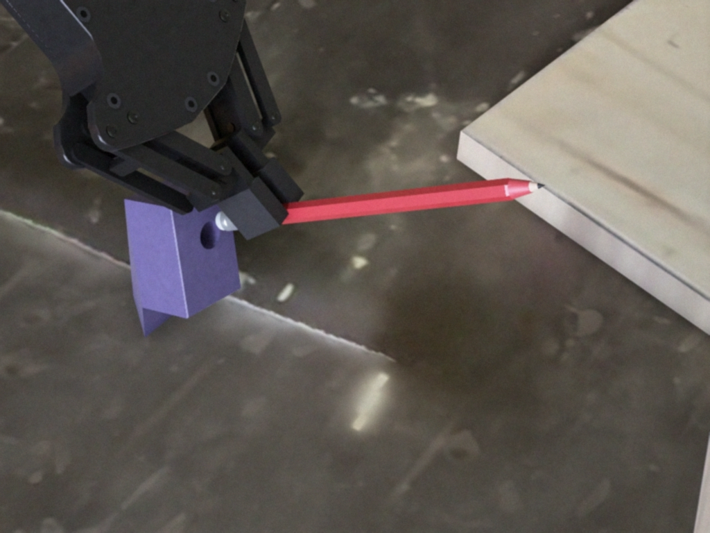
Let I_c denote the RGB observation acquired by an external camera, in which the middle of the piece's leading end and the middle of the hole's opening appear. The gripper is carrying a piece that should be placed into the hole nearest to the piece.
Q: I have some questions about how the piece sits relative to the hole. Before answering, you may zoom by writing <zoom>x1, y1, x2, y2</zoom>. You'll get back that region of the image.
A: <zoom>130, 160, 250, 280</zoom>
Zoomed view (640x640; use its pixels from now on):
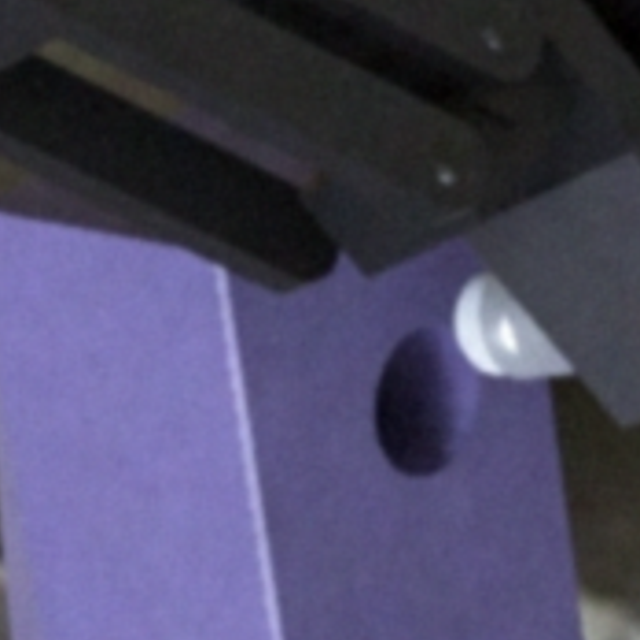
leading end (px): (480, 323)
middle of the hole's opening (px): (426, 401)
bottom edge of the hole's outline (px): (412, 477)
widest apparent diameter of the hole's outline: 155 px
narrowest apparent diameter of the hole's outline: 102 px
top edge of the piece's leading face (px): (482, 272)
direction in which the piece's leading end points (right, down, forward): [-0.81, 0.07, 0.59]
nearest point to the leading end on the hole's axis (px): (508, 417)
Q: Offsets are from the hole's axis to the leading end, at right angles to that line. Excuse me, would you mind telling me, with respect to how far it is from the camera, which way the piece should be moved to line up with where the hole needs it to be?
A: Farther from the camera
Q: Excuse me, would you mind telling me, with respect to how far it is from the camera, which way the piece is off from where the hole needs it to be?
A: Too near the camera
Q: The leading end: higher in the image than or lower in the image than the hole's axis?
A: higher
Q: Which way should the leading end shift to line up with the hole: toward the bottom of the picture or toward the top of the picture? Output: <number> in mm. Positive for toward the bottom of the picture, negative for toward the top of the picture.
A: +5.7
